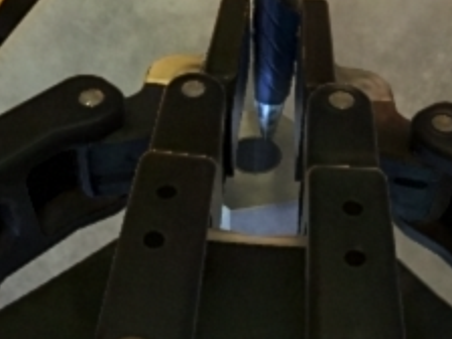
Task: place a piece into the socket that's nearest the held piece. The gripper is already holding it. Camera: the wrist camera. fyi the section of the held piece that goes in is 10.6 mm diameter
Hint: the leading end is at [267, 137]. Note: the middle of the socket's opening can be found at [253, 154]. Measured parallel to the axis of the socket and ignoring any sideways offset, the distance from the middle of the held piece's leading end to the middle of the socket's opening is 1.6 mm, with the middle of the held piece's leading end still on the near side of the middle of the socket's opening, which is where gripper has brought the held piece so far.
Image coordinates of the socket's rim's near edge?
[252, 172]
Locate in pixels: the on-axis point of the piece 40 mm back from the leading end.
[277, 13]
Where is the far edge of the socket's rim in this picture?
[254, 138]
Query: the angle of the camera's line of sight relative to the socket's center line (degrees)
46°
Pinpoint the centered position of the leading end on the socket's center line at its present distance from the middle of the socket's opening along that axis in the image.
[254, 150]
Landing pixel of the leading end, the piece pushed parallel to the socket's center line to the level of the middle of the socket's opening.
[267, 141]
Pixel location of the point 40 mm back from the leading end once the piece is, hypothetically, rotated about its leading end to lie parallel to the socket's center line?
[275, 14]
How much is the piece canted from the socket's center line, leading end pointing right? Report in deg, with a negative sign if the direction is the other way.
-1
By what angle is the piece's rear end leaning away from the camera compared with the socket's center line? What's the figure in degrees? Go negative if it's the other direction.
0
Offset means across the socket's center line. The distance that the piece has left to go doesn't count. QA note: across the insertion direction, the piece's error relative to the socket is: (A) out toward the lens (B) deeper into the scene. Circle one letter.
B
